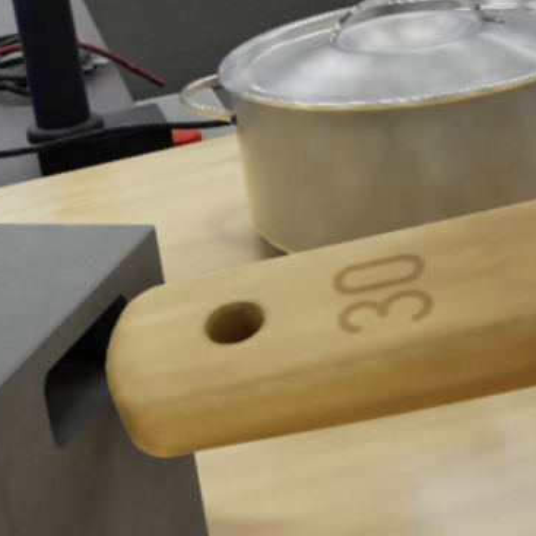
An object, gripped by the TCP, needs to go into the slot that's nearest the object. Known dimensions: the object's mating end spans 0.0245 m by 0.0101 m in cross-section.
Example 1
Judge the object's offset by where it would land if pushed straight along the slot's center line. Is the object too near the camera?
Yes
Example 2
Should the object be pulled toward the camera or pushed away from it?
pushed
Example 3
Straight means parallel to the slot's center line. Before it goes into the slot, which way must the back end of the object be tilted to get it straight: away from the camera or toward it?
The back end must be tilted 12° toward the camera.
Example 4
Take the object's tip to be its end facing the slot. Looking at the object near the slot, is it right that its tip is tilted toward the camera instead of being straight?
Yes
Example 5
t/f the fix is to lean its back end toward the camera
true
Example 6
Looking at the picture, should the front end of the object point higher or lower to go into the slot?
higher
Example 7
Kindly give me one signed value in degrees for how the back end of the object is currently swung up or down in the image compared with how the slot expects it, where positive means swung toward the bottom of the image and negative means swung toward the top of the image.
-14°
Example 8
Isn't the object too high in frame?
No
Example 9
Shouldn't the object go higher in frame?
Yes
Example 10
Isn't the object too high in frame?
No
